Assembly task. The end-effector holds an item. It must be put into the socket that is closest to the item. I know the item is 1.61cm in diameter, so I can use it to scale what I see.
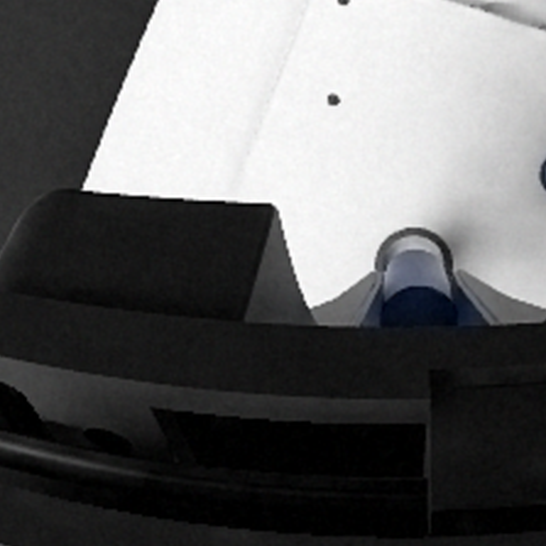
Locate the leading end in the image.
(415, 277)

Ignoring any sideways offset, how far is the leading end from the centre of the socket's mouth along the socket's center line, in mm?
Unclear when looking along the axis: probably 0 to 17 mm. A side view would help.

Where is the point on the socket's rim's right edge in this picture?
(444, 264)

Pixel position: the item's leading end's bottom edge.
(415, 306)

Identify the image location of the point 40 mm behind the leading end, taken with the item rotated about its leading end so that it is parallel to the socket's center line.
(416, 298)

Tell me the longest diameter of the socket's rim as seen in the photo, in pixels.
61 px

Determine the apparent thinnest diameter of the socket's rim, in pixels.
58 px

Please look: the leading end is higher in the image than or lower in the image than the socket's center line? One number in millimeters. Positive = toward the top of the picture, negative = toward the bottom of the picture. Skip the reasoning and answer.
-2.4

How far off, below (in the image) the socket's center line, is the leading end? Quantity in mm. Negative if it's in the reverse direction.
+2.4

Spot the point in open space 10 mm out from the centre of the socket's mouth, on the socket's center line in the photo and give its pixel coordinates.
(413, 268)

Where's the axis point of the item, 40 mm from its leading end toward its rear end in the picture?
(418, 313)

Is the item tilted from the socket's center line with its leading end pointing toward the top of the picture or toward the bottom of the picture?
Up

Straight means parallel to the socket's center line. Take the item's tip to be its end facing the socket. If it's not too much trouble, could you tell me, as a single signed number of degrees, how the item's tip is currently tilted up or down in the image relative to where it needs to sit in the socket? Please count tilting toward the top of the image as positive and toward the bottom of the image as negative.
+5°

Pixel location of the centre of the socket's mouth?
(413, 265)

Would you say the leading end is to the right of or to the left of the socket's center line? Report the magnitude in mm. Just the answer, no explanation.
Right, 0.4 mm

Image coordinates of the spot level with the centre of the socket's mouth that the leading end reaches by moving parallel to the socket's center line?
(415, 273)
